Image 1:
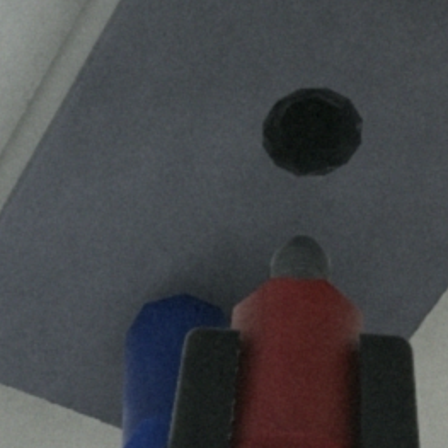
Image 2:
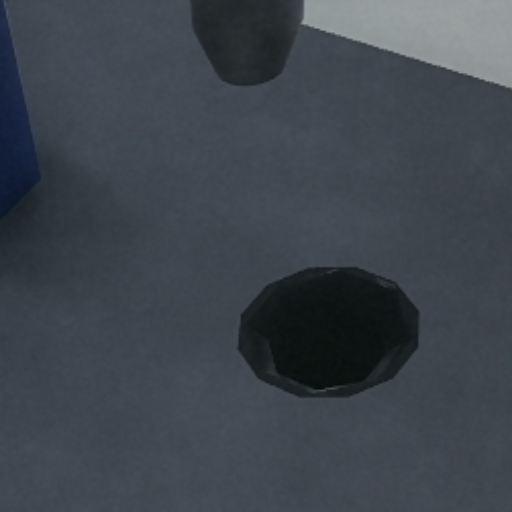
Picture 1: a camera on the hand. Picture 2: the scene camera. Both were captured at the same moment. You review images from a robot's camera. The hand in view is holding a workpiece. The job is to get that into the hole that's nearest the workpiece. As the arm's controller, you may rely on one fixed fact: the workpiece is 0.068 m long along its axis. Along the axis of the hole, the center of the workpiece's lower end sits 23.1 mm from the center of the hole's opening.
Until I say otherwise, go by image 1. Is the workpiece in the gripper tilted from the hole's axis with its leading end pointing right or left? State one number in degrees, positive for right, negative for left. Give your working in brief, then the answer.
Leading end at x=301, y=249
30 mm back along its center line: x=294, y=393
If it were straight, that would be at x=327, y=390
The difference has a component of 32.7 px left
At about 8.57 px/mm, that's 32.7 / 8.57 = 3.8 mm
Its back end leans asin(3.8 / 30) = 7° that way, so its leading end points right
So: 7
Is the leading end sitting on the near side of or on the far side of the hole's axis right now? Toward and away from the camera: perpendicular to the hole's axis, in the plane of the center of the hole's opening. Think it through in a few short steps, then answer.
Image 1: leading end at x=301, y=249, hole at x=312, y=132
Image 2: leading end at x=250, y=71, hole at x=328, y=330
Let g be the gap along the axis, d the offset away from image 1's camera, and s the offset to the right in image 1
s ≈ -4.8 mm
In image 1 it looks 15.3 mm out along the axis: 0.48 g + 0.88 d + 0.02 s = 15.3
In image 2 it looks 18.9 mm out along the axis: 0.7 g - 0.1 d - 0.71 s = 18.9
Solving: g = 22.9 mm, d = 5.0 mm
So: far side
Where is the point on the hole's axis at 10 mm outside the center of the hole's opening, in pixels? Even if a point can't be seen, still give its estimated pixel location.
x=319, y=165
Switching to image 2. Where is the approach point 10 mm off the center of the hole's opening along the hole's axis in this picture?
x=327, y=240
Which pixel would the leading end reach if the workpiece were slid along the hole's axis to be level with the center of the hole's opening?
x=263, y=299
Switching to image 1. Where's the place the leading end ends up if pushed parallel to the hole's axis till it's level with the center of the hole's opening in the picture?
x=287, y=166
